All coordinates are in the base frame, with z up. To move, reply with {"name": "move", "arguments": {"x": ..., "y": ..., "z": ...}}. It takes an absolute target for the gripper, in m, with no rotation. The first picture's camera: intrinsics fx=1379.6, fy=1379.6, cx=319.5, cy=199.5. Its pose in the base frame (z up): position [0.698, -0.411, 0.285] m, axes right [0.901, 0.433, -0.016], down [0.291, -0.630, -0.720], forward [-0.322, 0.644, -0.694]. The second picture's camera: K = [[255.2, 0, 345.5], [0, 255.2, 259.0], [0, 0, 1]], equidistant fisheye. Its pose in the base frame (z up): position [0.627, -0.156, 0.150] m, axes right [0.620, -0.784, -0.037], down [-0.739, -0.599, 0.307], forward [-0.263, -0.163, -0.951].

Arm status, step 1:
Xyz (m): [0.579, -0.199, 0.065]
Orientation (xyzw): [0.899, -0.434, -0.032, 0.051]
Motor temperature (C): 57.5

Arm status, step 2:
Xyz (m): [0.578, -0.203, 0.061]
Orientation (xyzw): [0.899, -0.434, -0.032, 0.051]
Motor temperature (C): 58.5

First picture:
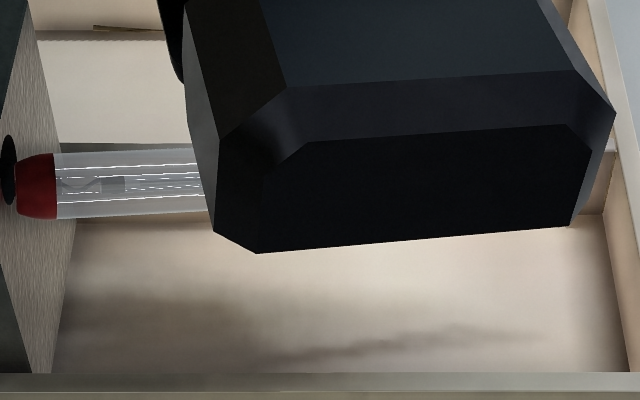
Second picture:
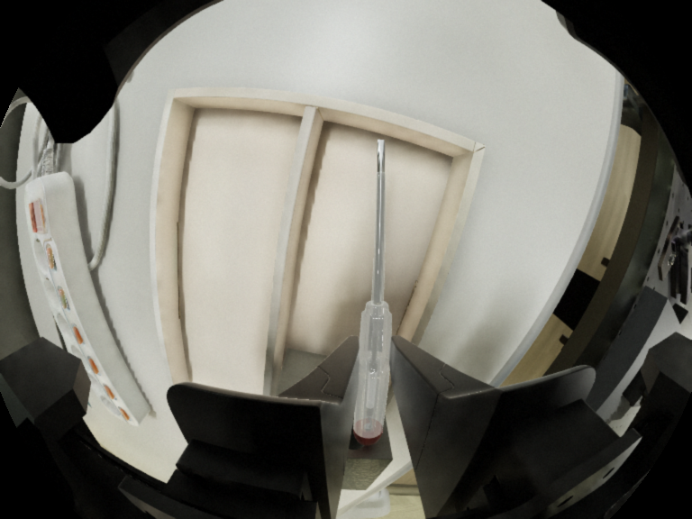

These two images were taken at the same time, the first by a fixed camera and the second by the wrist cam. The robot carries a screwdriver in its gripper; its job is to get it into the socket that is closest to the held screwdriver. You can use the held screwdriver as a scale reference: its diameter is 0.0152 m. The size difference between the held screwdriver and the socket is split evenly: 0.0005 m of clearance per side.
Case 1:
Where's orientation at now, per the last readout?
[0.899, -0.434, -0.032, 0.051]
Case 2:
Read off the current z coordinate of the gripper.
0.061
